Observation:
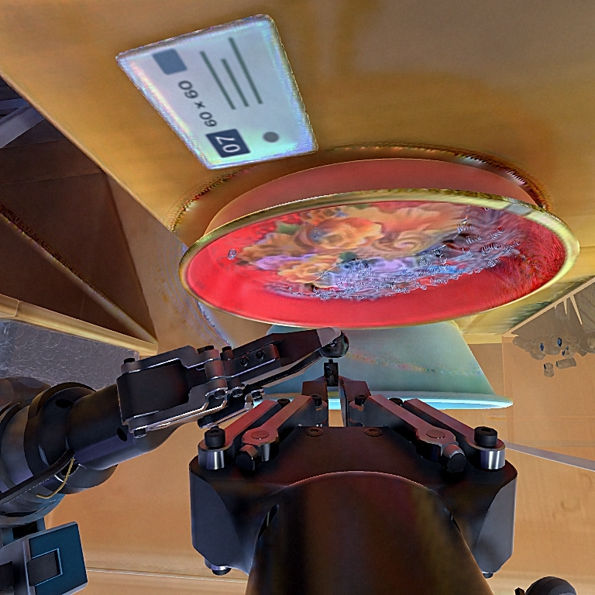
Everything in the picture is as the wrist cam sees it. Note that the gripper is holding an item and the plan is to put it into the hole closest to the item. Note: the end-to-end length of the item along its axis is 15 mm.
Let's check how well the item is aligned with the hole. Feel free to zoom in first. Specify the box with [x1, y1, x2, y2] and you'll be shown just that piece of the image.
[280, 330, 380, 430]
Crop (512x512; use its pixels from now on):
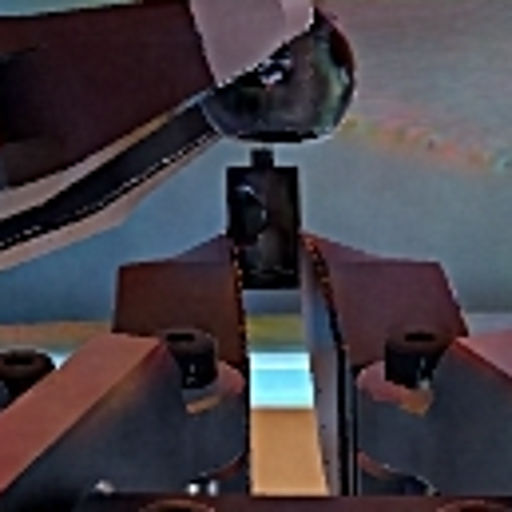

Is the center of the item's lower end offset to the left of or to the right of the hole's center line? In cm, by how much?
0.17 cm left

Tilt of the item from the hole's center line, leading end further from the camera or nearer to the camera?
Nearer

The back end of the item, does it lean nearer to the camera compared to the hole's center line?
No

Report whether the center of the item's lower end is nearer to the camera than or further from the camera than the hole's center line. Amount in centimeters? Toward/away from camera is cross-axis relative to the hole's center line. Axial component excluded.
Unclear from this view: somewhere between 0.00 cm and 1.40 cm further. A closer look or another angle would help.

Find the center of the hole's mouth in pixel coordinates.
[277, 136]

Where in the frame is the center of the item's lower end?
[261, 148]

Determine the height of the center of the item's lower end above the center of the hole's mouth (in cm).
0.10

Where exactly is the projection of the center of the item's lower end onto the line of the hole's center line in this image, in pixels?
[277, 145]

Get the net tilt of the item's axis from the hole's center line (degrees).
5
